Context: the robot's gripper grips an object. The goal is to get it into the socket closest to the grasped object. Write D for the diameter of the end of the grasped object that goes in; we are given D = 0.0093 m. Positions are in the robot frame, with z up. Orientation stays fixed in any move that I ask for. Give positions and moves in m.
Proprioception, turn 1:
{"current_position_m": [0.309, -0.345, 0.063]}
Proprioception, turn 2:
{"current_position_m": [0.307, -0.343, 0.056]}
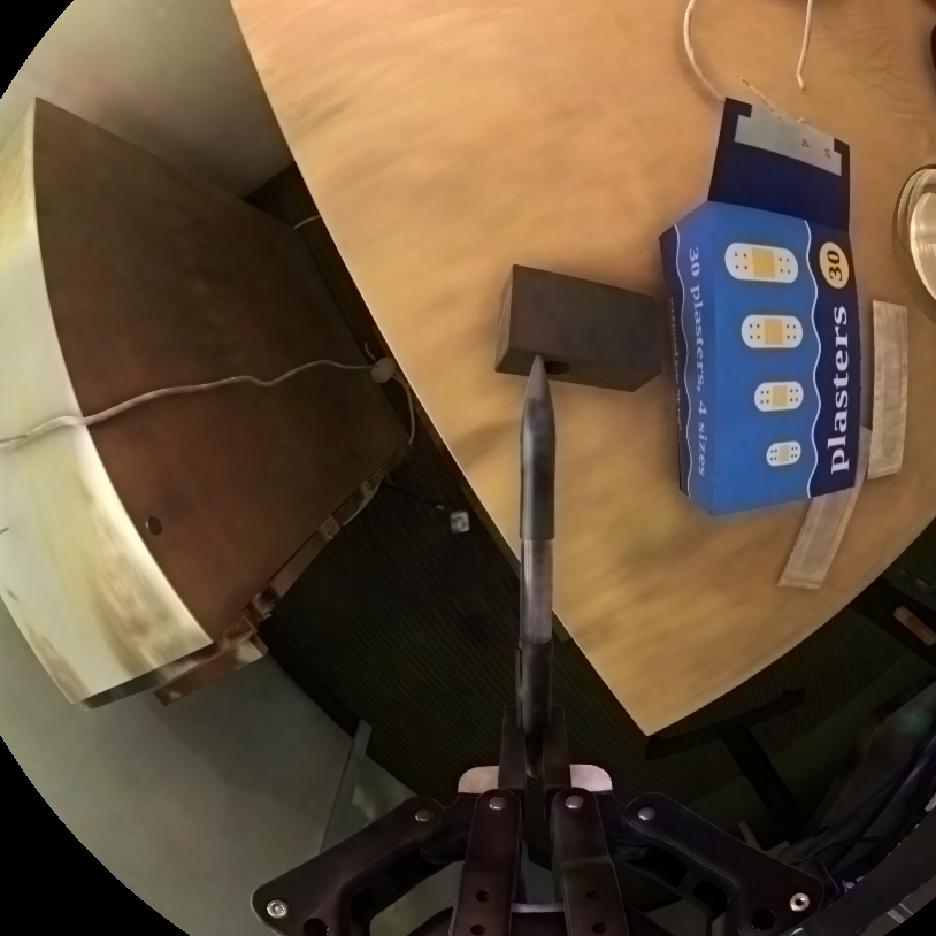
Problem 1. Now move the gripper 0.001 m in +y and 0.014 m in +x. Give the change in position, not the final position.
[0.014, 0.001, 0.000]
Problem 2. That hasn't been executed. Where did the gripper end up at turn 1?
[0.309, -0.345, 0.063]
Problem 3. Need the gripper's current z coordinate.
0.056
